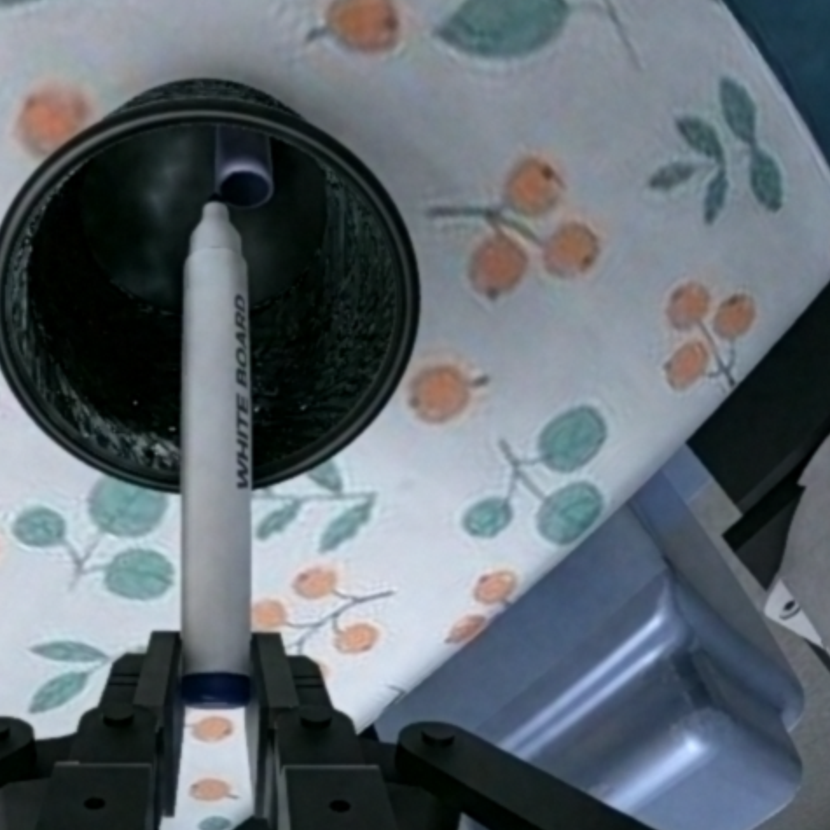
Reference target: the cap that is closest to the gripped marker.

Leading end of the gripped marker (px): [215, 194]
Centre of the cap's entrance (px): [244, 189]
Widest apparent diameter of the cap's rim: 49 px
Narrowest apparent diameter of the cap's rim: 33 px
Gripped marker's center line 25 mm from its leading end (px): [215, 263]
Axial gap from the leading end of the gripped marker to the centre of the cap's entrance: 6.0 mm
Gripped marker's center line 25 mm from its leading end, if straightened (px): [215, 264]
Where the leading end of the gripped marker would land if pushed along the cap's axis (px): [215, 179]
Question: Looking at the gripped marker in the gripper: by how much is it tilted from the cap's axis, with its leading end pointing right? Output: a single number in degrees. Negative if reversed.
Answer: 0
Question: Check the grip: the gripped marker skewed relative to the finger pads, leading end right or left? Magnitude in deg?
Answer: 0°
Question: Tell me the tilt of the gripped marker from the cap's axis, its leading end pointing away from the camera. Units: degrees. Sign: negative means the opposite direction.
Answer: 1
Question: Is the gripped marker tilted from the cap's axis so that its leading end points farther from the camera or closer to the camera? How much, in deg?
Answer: 1° farther
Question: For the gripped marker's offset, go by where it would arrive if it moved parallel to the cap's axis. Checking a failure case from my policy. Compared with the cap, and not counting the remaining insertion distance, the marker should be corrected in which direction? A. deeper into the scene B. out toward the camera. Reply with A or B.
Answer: A
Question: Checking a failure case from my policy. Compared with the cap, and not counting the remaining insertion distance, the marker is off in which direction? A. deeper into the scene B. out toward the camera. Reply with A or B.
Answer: B
